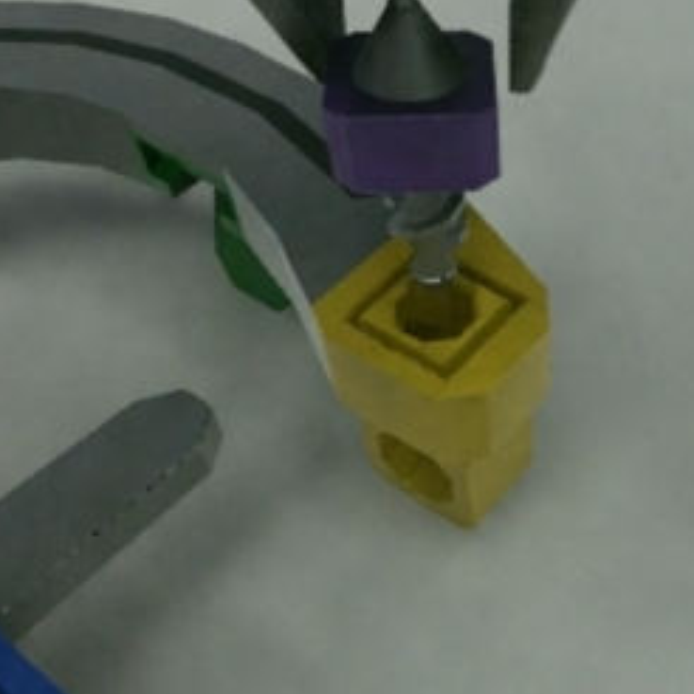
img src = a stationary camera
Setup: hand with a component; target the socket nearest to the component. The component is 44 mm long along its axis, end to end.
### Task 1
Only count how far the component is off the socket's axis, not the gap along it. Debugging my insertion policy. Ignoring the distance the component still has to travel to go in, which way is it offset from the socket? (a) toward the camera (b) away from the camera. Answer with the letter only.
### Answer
b
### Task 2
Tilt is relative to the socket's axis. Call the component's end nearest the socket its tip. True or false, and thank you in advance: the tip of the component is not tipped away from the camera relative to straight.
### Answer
True
